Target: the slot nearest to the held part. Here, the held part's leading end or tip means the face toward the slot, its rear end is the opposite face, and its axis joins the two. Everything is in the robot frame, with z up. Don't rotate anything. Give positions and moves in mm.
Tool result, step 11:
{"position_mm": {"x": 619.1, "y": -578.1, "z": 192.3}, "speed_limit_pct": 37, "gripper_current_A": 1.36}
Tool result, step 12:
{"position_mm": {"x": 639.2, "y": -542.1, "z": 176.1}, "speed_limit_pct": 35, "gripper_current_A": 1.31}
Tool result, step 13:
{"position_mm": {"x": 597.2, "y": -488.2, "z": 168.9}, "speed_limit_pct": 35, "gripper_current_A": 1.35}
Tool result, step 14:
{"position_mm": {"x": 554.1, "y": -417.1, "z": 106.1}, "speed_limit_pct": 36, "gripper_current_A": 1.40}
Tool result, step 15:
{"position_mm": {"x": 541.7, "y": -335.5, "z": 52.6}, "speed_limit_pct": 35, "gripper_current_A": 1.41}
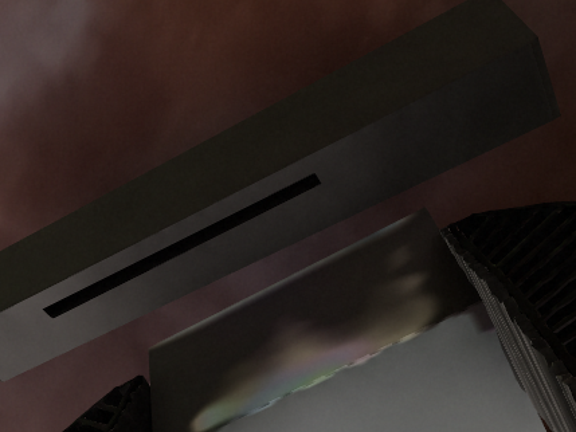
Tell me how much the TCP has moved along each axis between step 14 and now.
{"x": -12.4, "y": 81.6, "z": -53.5}
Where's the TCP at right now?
{"x": 541.7, "y": -335.5, "z": 52.6}
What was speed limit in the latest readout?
35%
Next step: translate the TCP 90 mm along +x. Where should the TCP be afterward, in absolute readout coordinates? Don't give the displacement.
{"x": 631.7, "y": -335.5, "z": 52.6}
